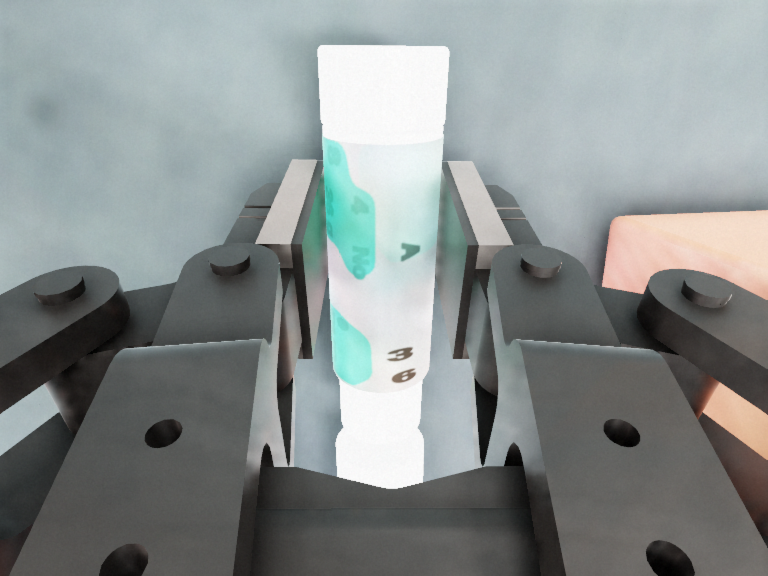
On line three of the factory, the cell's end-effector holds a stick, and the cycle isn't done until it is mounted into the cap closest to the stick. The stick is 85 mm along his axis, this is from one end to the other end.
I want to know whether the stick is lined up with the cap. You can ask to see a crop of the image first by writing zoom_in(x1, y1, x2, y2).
zoom_in(140, 120, 560, 540)
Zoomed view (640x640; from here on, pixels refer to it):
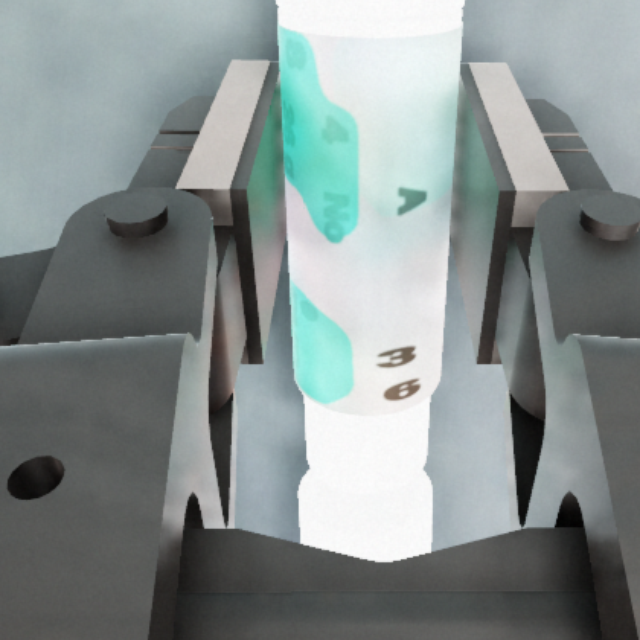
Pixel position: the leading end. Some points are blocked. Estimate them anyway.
(366, 450)
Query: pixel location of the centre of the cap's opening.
(365, 488)
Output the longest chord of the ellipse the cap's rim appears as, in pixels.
116
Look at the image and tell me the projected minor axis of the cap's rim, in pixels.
74
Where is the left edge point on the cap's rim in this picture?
(306, 489)
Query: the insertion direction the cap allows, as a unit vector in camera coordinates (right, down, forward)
[0.01, 0.94, 0.34]
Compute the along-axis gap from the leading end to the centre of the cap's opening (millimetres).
9
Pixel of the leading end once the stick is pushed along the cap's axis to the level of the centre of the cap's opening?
(367, 496)
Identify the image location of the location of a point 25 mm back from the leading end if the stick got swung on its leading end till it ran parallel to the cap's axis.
(364, 315)
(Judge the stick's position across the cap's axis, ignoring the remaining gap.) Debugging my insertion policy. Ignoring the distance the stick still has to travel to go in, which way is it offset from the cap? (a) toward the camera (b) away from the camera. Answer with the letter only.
a
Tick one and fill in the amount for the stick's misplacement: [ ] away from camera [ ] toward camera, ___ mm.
Toward camera, 2 mm
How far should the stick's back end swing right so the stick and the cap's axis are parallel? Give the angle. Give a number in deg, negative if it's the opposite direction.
-1
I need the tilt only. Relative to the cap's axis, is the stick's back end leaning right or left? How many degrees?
1° right
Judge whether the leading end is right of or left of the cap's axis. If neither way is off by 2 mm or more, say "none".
none
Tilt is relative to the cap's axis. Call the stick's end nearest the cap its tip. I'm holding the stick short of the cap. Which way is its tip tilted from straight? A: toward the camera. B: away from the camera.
B
